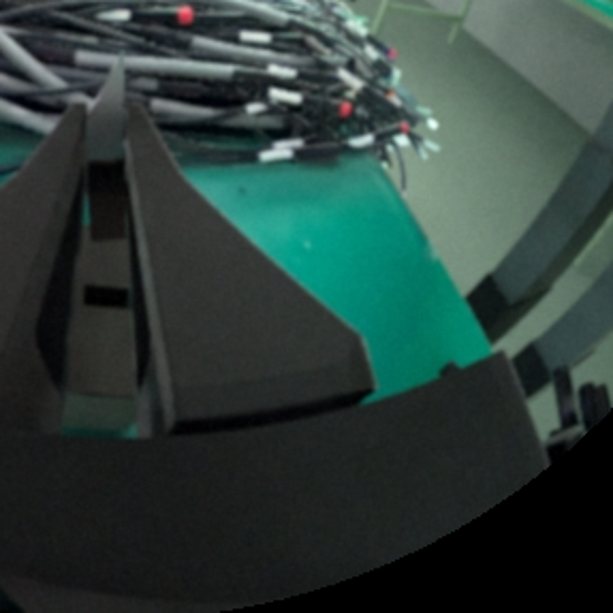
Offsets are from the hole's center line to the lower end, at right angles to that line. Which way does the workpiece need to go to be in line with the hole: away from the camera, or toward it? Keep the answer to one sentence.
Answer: It needs to go toward the camera.
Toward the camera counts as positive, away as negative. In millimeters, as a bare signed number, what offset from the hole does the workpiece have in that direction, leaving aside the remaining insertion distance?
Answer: -5.5
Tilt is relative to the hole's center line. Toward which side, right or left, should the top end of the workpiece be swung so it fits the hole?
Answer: right
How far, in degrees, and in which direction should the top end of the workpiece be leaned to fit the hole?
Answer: 10° to the right
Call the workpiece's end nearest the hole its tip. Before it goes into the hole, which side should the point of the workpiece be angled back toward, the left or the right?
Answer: It should be angled back toward the left.
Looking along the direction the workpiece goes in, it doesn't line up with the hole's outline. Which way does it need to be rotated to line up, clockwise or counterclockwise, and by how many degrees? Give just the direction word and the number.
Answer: clockwise 7
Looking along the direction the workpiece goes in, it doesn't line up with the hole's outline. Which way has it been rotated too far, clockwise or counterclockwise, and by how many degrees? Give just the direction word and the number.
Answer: counterclockwise 7
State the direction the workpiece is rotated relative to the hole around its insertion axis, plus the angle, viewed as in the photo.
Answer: counterclockwise, 7°
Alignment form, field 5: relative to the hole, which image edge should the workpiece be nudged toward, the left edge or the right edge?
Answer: Right edge
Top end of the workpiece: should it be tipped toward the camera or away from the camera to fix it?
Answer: away
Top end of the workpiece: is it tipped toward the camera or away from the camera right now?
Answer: toward
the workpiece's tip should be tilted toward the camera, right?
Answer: yes
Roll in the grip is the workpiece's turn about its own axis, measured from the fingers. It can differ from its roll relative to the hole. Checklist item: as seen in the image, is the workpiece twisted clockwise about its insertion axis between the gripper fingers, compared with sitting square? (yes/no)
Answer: No
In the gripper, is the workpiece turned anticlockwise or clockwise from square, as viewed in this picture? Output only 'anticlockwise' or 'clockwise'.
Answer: anticlockwise
